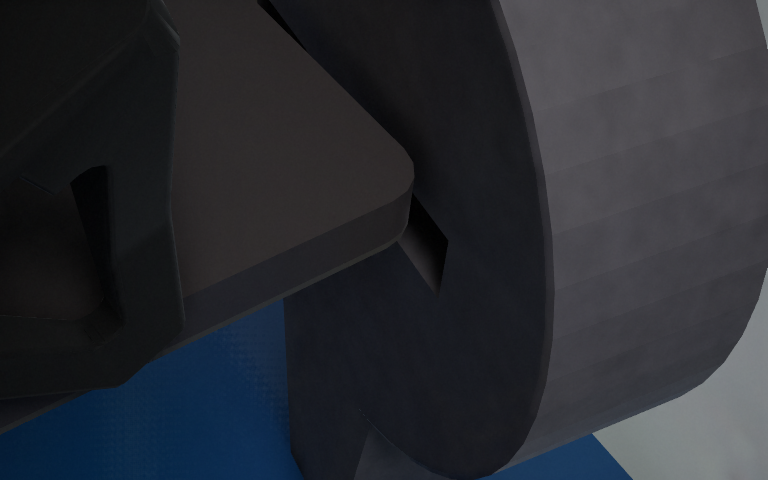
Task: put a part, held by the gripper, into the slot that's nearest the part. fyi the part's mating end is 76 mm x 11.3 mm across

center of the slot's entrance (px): [341, 130]
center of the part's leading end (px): [306, 77]
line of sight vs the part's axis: 63°
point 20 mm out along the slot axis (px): [246, 157]
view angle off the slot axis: 68°
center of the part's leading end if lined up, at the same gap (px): [304, 140]

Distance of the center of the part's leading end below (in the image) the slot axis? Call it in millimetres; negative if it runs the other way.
-11.3

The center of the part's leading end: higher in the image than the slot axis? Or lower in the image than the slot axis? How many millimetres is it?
11.3 mm higher

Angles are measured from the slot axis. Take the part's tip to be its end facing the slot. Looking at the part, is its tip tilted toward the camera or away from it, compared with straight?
away

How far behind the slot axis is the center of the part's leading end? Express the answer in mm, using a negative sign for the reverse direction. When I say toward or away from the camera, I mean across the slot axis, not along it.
-9.8

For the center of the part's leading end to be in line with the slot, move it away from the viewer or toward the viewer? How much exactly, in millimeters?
9.8 mm away

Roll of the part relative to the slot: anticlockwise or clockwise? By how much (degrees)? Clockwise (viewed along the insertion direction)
1° clockwise

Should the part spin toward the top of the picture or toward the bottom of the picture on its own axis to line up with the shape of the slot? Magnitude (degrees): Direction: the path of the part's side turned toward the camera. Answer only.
1° up

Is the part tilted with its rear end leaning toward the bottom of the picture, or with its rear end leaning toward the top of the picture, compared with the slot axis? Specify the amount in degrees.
6° down

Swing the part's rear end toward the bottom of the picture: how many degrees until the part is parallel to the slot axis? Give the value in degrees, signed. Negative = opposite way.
-6
